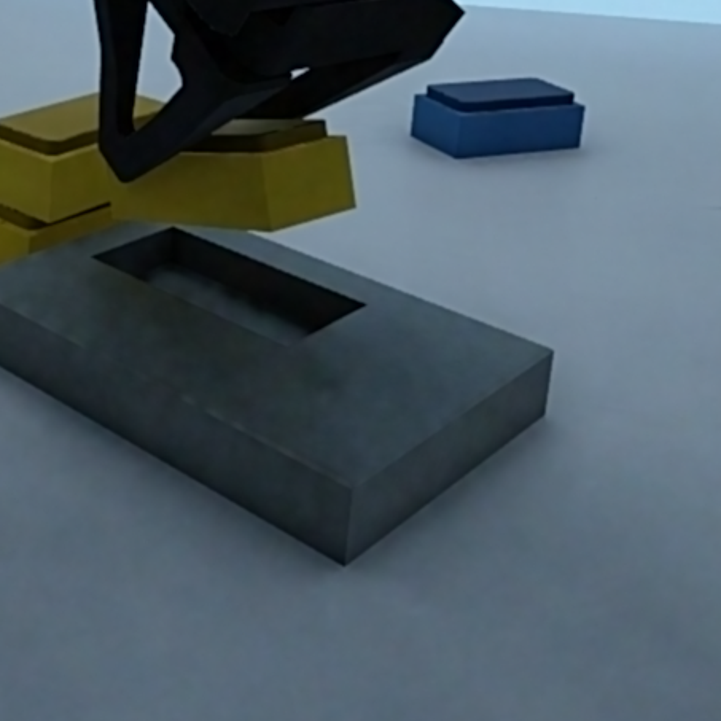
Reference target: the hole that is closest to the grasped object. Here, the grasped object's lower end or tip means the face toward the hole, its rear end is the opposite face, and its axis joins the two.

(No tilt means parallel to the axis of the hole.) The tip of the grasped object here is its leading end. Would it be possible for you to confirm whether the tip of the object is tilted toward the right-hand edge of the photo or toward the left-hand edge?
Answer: It is tilted toward the right-hand edge.
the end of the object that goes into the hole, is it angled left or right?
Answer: right
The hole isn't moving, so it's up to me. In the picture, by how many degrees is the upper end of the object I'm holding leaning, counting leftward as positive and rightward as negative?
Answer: 11.9°
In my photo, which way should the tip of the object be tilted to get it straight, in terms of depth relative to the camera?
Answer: Away from the camera
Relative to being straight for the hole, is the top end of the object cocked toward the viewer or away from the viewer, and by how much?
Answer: Away from the viewer, 11.5°
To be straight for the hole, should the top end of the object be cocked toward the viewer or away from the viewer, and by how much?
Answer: Toward the viewer, 11.5°
